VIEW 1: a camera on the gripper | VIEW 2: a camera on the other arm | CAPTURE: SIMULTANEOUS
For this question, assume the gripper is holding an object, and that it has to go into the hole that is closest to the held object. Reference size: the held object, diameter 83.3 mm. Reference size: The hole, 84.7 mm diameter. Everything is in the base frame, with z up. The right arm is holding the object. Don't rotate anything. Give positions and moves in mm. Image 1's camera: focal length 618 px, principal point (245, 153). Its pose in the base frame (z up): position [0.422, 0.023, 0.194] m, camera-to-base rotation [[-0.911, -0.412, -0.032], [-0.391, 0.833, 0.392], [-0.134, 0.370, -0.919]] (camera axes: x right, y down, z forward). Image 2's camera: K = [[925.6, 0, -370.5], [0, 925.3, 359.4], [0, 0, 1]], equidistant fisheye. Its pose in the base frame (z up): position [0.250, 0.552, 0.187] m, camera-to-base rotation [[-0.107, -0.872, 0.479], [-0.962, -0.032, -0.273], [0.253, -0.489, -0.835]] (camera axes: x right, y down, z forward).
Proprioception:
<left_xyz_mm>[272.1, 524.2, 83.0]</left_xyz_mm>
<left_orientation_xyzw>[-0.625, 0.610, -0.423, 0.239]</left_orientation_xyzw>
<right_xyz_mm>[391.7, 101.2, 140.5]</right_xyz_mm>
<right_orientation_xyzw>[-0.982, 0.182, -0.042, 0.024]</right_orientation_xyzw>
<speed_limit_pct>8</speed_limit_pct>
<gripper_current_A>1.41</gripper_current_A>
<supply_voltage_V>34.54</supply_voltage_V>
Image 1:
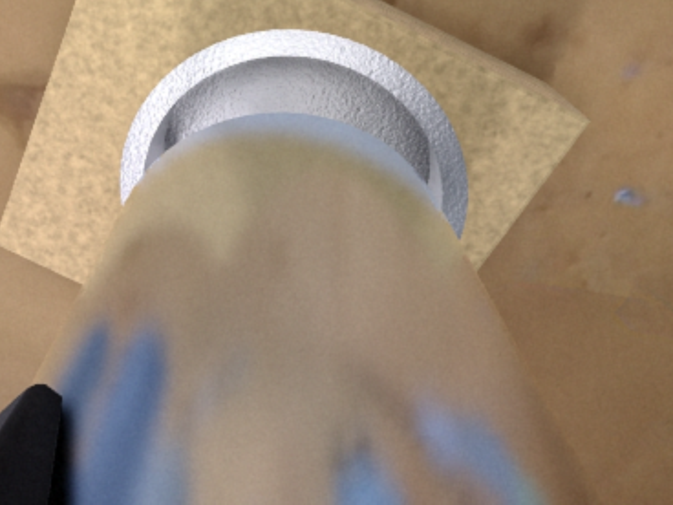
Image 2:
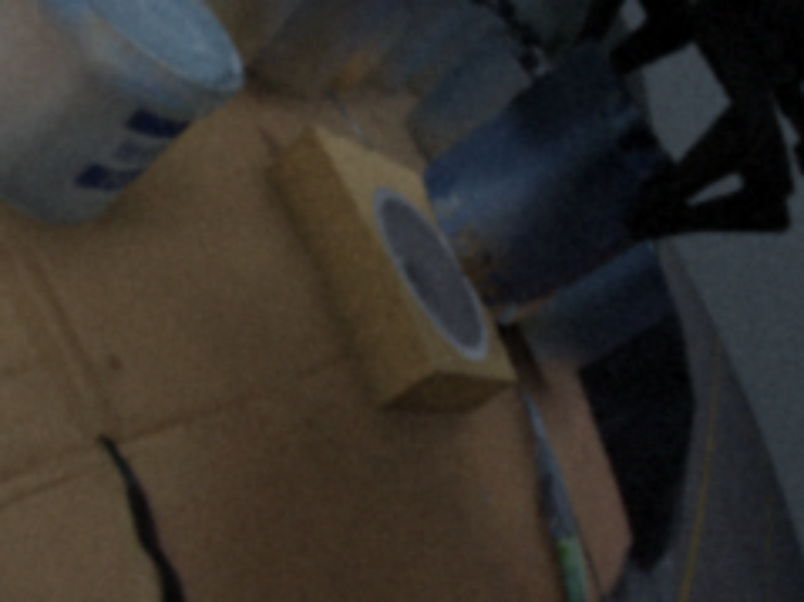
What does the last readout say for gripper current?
1.41 A
